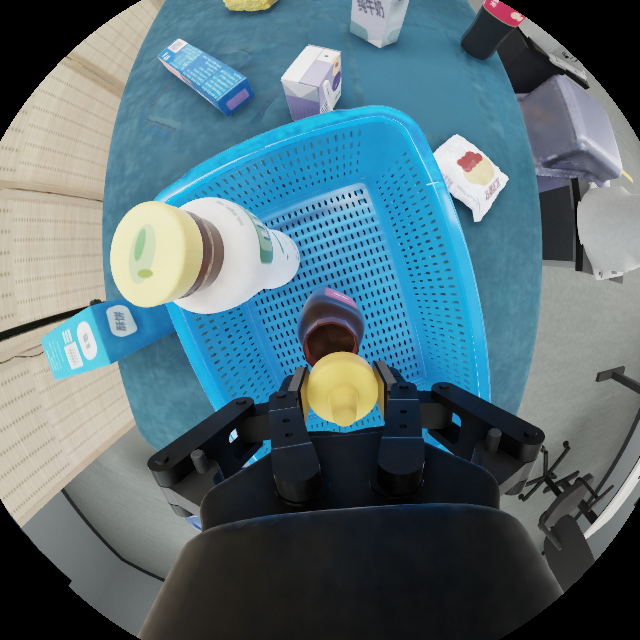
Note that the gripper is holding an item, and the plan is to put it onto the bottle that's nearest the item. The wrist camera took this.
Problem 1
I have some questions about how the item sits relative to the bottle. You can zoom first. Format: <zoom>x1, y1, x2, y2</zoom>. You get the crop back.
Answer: <zoom>240, 260, 430, 450</zoom>
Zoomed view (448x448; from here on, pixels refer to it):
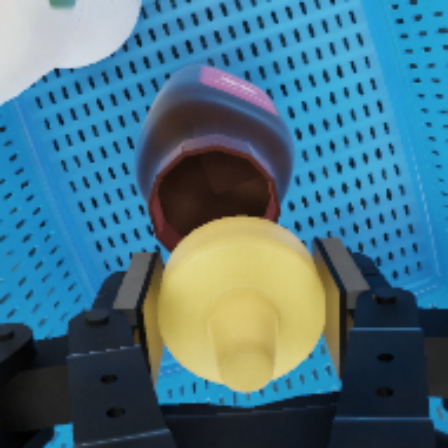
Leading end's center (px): [240, 289]
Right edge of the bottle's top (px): [281, 206]
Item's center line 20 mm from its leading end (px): [243, 326]
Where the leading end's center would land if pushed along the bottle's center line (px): [239, 277]

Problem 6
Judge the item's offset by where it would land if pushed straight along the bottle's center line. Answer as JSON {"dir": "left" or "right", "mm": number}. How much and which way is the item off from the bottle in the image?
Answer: {"dir": "right", "mm": 5.7}

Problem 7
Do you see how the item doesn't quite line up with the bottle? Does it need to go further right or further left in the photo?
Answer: It needs to go further left.
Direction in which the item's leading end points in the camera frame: [0.04, -0.20, 0.98]
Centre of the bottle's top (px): [214, 210]

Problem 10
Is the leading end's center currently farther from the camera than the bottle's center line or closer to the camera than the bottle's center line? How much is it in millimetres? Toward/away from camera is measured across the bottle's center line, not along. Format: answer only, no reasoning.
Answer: 19.9 mm farther

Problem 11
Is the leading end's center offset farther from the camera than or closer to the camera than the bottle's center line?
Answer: Farther

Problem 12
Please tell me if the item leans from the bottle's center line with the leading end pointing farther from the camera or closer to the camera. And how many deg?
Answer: 1 degree farther
